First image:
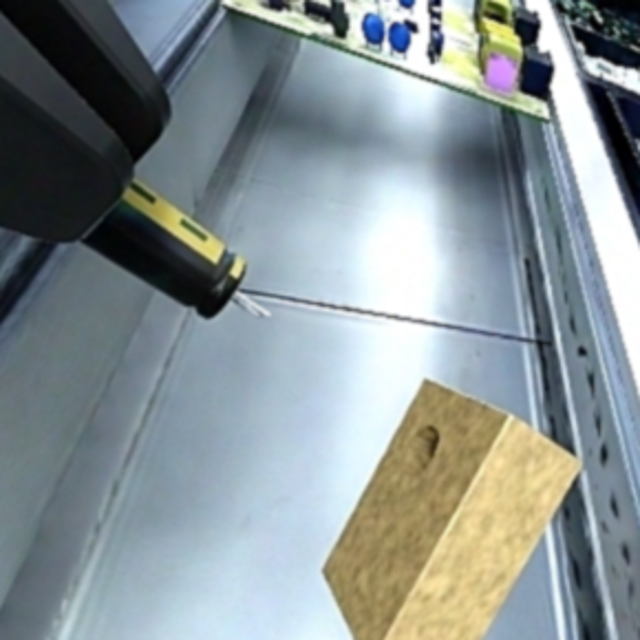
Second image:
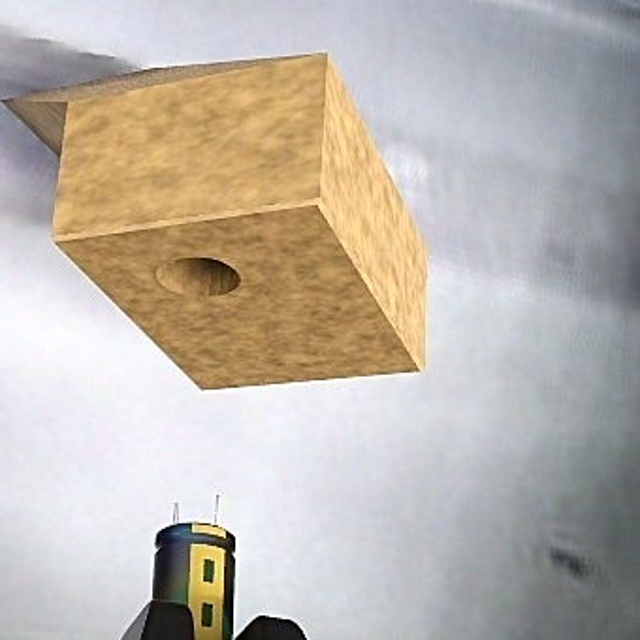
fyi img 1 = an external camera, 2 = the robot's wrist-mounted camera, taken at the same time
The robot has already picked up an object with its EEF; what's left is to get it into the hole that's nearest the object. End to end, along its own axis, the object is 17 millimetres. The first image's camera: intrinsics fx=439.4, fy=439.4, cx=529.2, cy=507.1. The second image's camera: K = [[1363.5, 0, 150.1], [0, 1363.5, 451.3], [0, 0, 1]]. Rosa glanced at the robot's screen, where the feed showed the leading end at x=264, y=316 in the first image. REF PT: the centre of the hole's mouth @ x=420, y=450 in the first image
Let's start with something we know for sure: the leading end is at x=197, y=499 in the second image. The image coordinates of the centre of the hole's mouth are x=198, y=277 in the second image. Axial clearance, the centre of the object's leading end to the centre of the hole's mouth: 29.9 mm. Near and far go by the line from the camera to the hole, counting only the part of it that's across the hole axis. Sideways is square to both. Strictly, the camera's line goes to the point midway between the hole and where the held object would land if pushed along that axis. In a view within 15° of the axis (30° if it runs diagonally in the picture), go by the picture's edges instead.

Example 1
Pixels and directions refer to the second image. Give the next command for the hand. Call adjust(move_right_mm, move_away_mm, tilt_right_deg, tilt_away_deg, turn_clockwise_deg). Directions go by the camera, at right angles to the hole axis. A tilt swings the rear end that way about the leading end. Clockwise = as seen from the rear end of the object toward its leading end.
adjust(-1.9, 8.4, -2, 6, 0)

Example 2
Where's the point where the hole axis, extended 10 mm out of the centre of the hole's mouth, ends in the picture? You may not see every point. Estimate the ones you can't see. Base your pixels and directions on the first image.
x=370, y=426

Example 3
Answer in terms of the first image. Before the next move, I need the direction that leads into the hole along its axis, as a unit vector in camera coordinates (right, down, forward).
[0.65, 0.32, 0.69]

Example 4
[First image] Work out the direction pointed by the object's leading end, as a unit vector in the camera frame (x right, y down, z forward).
[0.57, 0.36, 0.74]

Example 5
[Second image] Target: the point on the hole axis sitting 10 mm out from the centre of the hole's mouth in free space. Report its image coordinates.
x=192, y=355

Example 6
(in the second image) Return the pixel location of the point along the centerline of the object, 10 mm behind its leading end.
x=193, y=589

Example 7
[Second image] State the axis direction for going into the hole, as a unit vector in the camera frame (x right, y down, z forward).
[0.09, -0.94, 0.33]

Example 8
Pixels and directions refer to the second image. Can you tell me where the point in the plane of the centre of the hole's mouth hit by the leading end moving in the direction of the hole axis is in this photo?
x=217, y=244

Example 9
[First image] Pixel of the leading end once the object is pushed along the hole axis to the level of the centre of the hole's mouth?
x=452, y=424
